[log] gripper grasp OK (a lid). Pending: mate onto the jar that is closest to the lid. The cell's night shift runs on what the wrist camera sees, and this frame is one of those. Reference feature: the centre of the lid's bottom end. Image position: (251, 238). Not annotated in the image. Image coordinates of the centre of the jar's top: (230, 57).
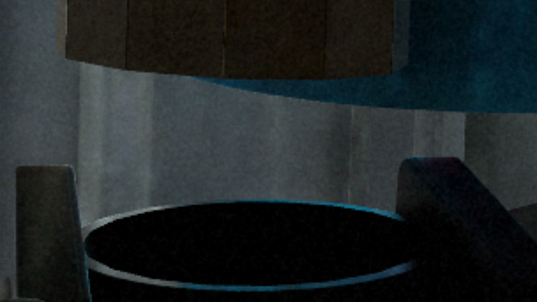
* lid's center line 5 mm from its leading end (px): (253, 281)
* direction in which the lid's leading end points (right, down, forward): [-0.04, -1.00, -0.06]
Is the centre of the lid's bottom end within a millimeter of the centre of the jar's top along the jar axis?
no
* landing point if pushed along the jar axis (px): (259, 49)
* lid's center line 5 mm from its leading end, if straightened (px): (249, 280)
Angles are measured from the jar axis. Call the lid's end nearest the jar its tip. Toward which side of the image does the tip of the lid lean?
Left
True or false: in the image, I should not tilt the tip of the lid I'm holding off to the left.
True
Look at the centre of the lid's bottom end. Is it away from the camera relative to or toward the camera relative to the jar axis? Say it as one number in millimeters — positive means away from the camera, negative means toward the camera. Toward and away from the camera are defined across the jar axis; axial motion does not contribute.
+8
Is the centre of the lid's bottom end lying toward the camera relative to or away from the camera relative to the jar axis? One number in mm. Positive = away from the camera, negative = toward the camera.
+8
